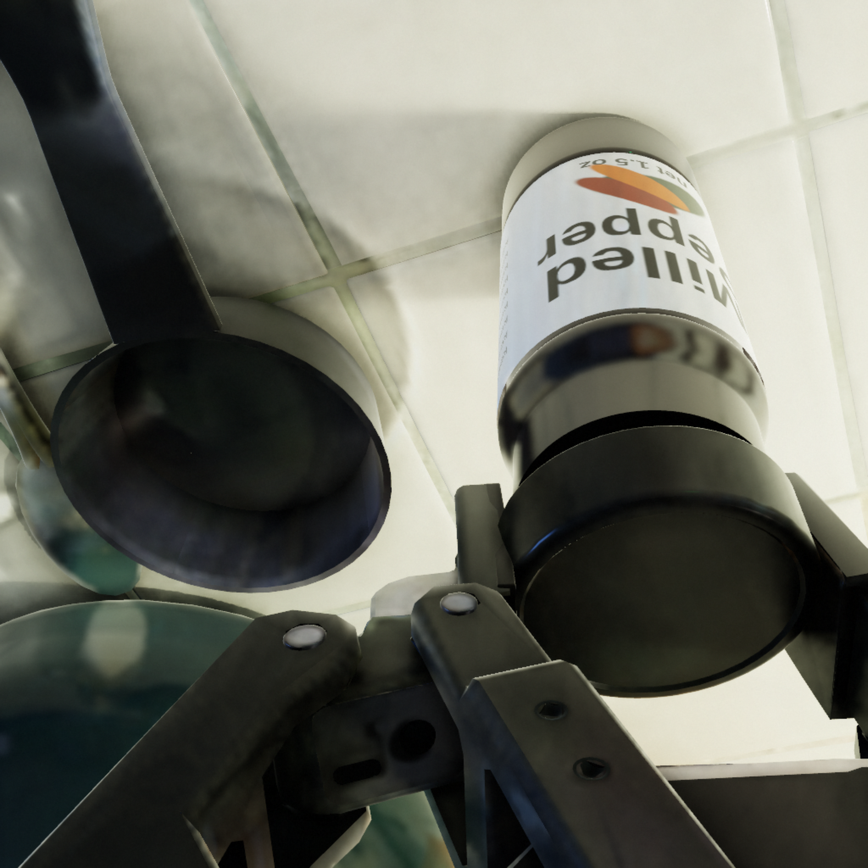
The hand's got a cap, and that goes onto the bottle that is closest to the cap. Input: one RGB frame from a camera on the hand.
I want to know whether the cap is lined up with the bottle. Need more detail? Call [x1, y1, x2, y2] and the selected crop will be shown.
[390, 290, 830, 730]
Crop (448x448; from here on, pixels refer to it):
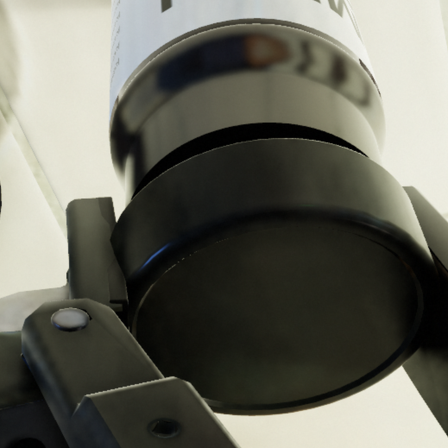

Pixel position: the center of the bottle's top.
(258, 228)

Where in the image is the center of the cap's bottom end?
(259, 250)

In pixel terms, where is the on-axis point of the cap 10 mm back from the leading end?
(270, 303)

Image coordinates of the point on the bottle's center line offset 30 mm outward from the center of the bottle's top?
(281, 389)

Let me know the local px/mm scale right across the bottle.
6.8

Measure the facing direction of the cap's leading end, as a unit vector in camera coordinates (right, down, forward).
[-0.01, -0.67, 0.75]

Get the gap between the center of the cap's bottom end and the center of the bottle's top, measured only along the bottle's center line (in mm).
4.3

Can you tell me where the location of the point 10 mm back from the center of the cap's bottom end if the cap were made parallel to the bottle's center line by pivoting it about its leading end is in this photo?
(266, 300)

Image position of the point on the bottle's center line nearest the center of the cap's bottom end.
(261, 248)

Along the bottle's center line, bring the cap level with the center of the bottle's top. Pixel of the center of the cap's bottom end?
(256, 230)

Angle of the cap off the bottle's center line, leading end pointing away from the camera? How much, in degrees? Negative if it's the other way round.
-4.4

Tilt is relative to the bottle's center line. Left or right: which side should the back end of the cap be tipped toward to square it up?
Left

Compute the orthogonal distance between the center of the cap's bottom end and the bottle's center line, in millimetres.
0.5
